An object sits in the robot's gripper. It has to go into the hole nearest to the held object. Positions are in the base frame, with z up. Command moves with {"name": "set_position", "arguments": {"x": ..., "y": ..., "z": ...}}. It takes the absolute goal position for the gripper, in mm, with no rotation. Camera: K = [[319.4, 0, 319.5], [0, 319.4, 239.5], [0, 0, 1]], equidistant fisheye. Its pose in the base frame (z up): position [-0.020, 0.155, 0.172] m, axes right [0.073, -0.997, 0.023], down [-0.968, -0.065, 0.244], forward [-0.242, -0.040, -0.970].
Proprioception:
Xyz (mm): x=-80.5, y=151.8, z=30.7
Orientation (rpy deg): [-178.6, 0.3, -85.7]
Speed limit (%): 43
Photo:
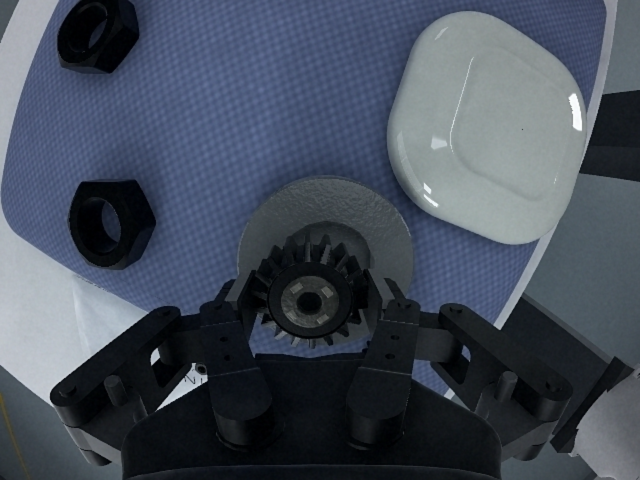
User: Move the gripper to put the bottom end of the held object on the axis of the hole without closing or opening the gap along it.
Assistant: {"name": "set_position", "arguments": {"x": -80.0, "y": 142.6, "z": 30.7}}
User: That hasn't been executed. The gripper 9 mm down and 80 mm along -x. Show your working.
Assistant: Now at x=-80.5, y=151.8, z=30.7
Move by x=-80.0, y=0.0, z=-9.0
x: -80.5 - 80.0 = -160.5
y: 151.8 + 0.0 = 151.8
z: 30.7 - 9.0 = 21.7
Final answer: {"name": "set_position", "arguments": {"x": -160.5, "y": 151.8, "z": 21.7}}
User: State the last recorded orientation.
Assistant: [-178.6, 0.3, -85.7]
